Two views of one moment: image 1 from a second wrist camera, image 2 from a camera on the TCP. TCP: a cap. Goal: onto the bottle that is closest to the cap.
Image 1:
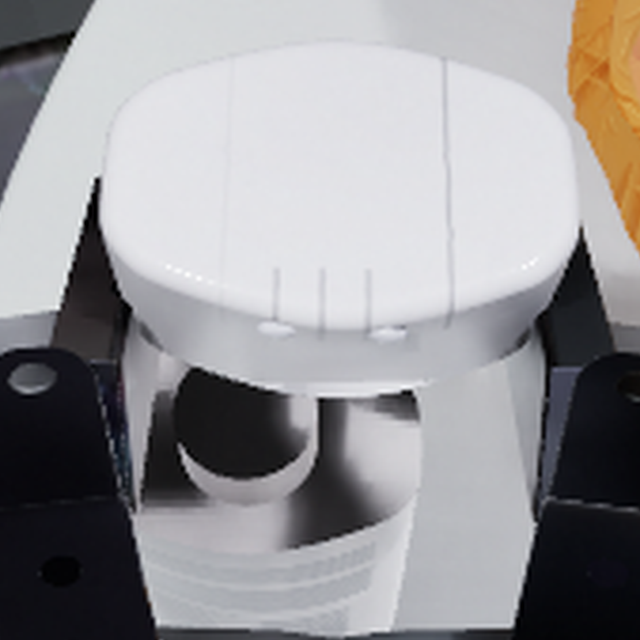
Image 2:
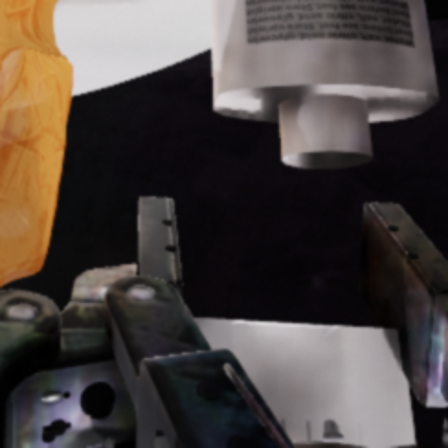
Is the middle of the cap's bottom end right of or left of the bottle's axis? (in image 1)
right
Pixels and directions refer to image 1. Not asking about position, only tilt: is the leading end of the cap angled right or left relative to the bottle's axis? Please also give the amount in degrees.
1° left
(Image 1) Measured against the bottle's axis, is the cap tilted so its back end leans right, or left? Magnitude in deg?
1° right
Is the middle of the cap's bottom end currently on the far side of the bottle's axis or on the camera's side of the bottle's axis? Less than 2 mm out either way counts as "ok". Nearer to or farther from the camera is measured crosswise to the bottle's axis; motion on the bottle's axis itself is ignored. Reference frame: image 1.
far side
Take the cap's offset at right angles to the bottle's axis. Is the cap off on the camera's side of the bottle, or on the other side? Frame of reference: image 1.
the other side
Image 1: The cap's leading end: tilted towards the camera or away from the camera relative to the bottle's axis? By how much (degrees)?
2° away
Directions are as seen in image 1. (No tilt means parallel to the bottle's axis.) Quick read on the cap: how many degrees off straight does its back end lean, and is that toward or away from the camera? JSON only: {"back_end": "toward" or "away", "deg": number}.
{"back_end": "toward", "deg": 2}
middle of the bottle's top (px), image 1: (244, 411)
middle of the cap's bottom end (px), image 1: (335, 262)
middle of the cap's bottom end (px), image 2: (277, 324)
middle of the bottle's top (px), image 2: (327, 160)
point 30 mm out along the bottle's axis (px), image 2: (340, 318)
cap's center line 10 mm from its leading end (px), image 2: (279, 380)
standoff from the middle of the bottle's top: 31.3 mm
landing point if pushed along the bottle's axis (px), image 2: (268, 165)
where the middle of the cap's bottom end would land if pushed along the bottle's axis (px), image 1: (333, 369)
